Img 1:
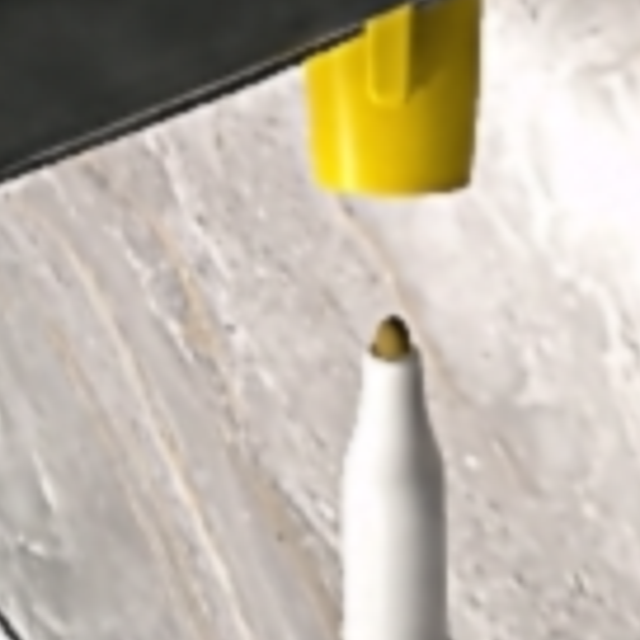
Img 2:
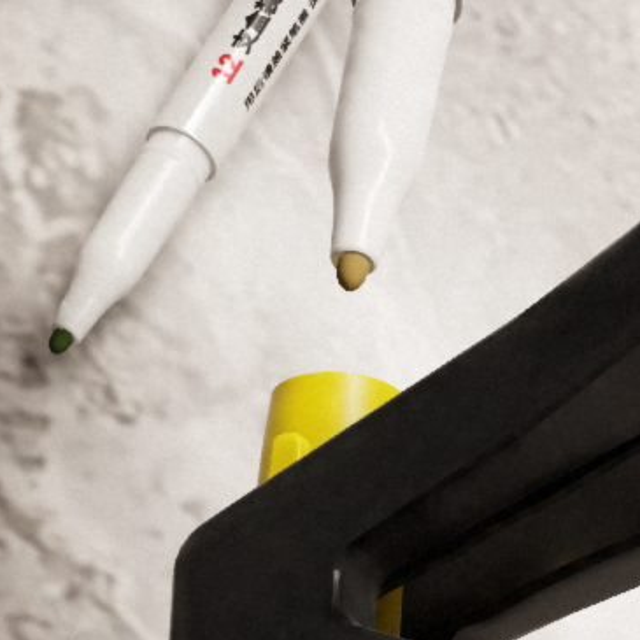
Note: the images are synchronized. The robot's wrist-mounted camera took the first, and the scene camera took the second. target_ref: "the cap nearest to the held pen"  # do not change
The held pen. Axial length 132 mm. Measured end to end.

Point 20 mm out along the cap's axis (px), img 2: [356, 178]
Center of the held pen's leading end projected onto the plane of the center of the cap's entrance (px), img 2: [339, 400]

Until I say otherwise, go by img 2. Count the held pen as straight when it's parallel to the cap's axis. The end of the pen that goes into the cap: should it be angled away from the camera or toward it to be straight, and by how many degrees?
Away from the camera, 11°

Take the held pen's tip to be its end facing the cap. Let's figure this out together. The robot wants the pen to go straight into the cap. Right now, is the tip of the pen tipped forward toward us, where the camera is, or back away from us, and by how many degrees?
Forward toward us, 11 degrees.
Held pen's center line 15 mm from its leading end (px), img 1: [394, 486]
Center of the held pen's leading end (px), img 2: [348, 289]
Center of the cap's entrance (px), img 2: [339, 399]
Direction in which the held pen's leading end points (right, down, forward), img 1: [0.05, -0.89, -0.46]
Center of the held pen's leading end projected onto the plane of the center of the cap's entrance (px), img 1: [393, 182]
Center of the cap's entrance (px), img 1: [393, 182]
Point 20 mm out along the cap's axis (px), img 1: [393, 448]
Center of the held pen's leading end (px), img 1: [392, 316]
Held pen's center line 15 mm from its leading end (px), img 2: [376, 149]
